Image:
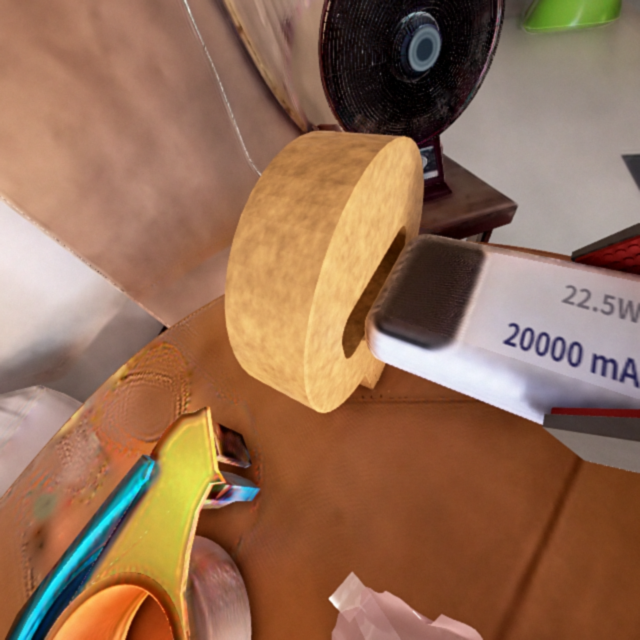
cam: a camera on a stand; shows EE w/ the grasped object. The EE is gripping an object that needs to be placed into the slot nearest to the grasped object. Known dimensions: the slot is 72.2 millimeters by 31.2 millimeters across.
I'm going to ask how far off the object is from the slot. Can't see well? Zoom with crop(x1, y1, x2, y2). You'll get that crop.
crop(250, 110, 640, 500)
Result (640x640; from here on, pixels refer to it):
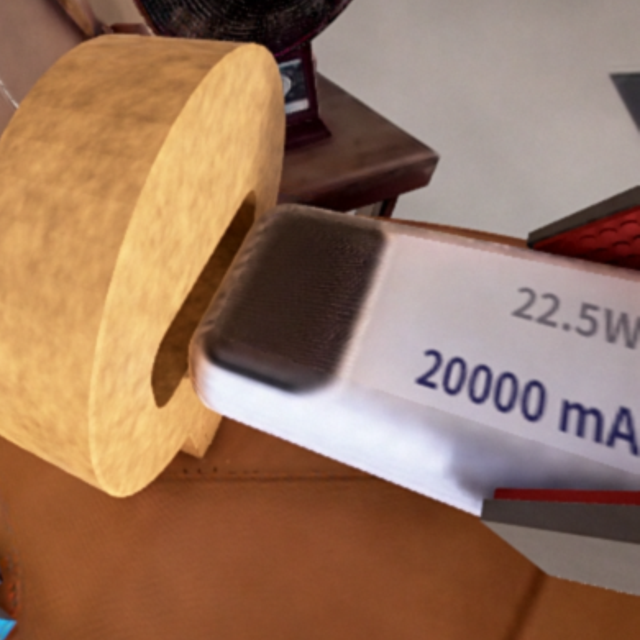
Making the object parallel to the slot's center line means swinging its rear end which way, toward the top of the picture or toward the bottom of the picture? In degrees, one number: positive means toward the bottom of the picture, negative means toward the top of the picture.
+0.5
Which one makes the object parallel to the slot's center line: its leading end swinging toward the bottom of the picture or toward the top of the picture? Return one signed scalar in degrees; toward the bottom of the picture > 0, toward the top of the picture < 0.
-0.5
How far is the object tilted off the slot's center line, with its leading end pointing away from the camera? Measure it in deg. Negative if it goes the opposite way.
-0.4
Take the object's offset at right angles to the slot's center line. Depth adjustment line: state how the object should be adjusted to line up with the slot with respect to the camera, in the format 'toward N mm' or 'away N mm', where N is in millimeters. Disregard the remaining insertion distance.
toward 11 mm
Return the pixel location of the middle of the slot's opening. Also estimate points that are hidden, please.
(209, 296)
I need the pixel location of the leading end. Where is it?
(222, 293)
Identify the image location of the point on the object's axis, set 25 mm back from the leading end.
(304, 317)
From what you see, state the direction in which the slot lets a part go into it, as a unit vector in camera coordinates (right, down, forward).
[-0.85, -0.33, 0.41]
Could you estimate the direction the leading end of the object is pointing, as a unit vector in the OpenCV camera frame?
[-0.86, -0.32, 0.40]
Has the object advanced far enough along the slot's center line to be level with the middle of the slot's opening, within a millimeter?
Yes
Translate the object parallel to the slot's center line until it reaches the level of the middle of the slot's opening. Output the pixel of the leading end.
(220, 293)
